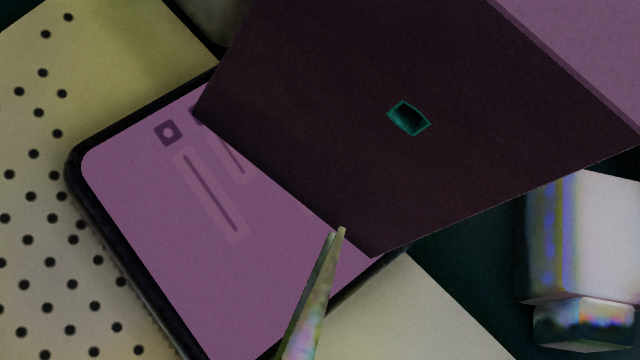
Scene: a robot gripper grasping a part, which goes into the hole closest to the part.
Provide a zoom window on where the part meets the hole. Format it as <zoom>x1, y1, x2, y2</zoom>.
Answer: <zoom>200, 20, 540, 360</zoom>
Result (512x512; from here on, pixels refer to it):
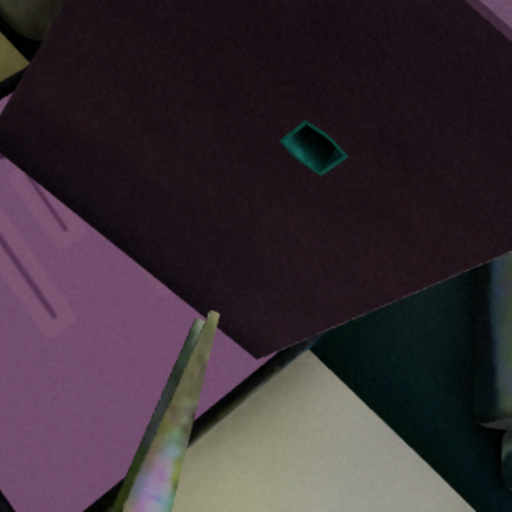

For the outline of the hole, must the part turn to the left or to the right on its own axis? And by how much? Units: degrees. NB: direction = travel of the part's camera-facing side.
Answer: 0°
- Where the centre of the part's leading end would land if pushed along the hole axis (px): [300, 178]
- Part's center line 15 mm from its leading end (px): [171, 422]
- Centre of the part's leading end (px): [207, 315]
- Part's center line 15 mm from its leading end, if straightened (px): [145, 405]

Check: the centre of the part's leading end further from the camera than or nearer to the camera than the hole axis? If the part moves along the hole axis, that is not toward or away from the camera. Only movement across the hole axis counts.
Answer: Further

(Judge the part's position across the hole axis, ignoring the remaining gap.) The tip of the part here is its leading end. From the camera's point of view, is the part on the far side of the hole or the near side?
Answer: The far side
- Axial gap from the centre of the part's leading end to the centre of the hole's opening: 25 mm
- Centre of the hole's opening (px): [313, 148]
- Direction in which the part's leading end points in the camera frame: [0.32, -0.88, 0.35]
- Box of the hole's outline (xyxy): [284, 124, 343, 171]

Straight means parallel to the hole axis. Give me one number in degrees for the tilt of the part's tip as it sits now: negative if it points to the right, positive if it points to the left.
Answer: +15°

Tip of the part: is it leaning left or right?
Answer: Left.
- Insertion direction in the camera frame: [0.53, -0.73, 0.43]

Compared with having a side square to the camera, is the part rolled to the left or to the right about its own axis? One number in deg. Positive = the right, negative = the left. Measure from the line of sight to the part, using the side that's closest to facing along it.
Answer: 17
